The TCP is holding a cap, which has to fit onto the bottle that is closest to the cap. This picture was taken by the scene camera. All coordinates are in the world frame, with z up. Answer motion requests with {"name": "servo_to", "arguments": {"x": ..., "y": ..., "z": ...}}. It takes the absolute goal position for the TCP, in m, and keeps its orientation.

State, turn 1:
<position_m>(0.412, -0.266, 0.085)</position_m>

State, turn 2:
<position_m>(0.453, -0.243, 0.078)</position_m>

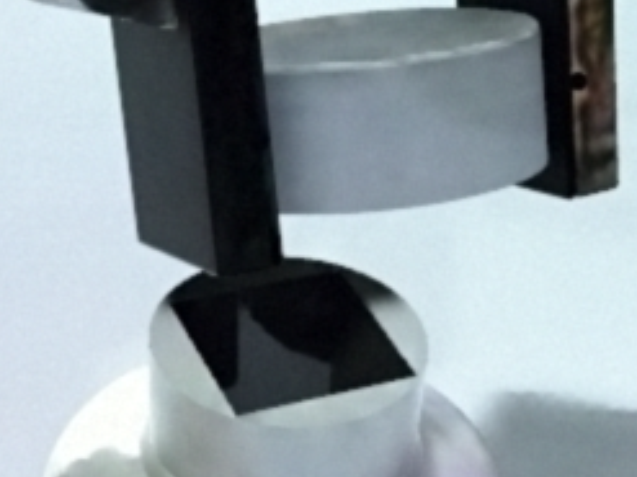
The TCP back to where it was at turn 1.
{"name": "servo_to", "arguments": {"x": 0.412, "y": -0.266, "z": 0.085}}
